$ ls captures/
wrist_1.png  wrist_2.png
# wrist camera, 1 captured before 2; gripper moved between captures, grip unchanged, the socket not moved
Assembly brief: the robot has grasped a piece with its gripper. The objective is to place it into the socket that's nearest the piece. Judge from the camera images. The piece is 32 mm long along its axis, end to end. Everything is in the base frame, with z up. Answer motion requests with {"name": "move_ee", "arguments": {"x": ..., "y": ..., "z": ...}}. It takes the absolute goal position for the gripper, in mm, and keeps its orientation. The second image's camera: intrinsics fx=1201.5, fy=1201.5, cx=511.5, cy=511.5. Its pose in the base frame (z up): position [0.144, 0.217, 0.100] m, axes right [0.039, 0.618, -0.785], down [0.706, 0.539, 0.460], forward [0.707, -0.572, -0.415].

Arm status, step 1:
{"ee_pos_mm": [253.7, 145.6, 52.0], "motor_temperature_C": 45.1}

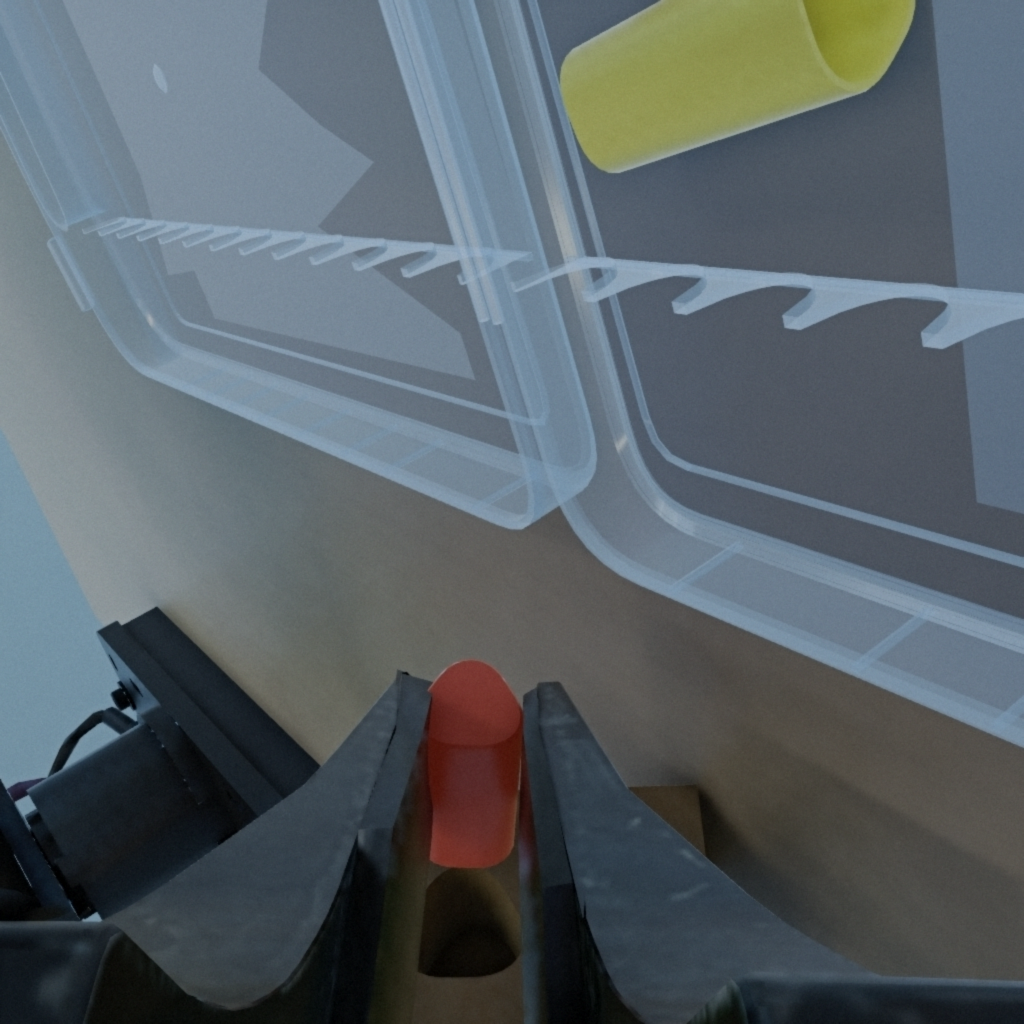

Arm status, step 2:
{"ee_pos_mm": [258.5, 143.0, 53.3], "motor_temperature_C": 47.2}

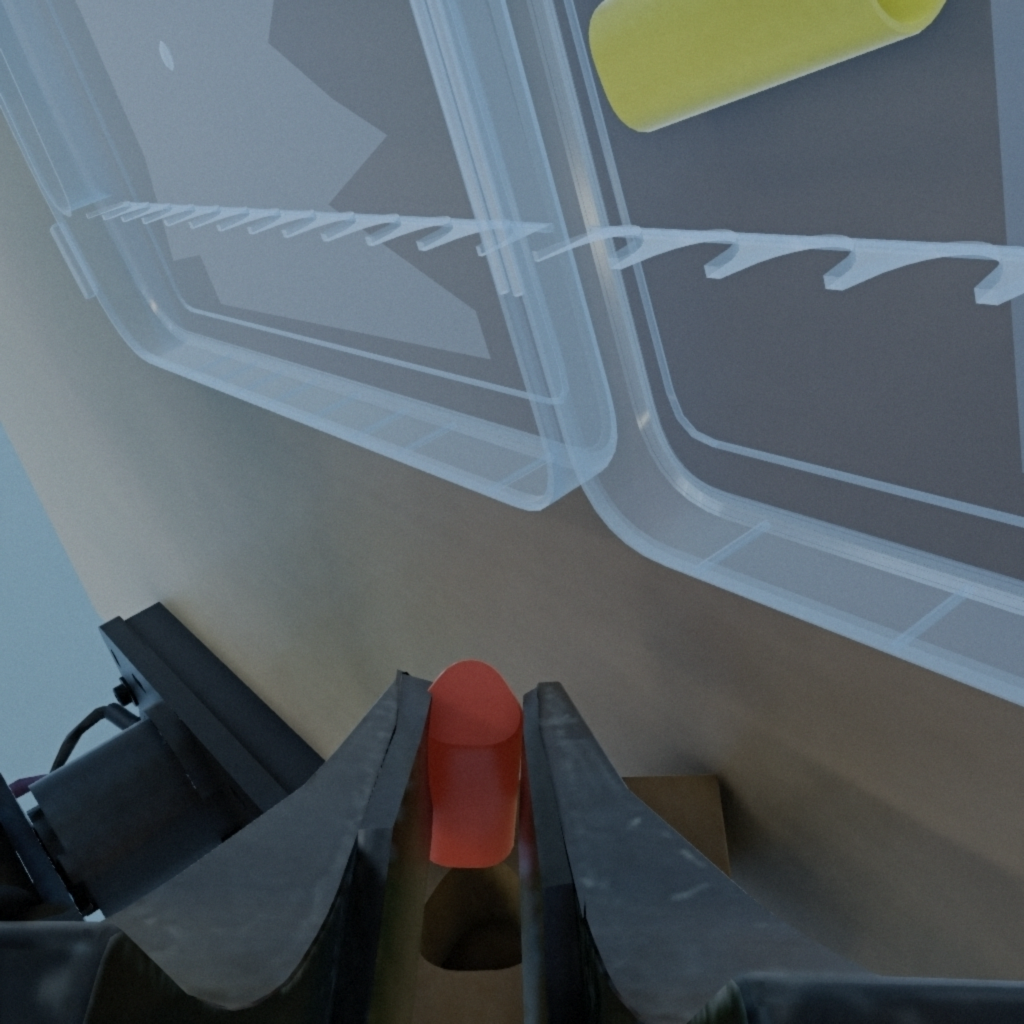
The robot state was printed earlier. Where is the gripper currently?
[258.5, 143.0, 53.3]
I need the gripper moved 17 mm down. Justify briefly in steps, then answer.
Now at [258.5, 143.0, 53.3]
Move by [0.0, 0.0, -17.0]
x: 258.5 + 0.0 = 258.5
y: 143.0 + 0.0 = 143.0
z: 53.3 - 17.0 = 36.3
Final answer: {"name": "move_ee", "arguments": {"x": 258.5, "y": 143.0, "z": 36.3}}
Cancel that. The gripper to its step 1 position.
{"name": "move_ee", "arguments": {"x": 253.7, "y": 145.6, "z": 52.0}}
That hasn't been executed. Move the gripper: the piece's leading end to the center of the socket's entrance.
{"name": "move_ee", "arguments": {"x": 275.0, "y": 146.9, "z": 55.5}}
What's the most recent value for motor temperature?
47.2 C
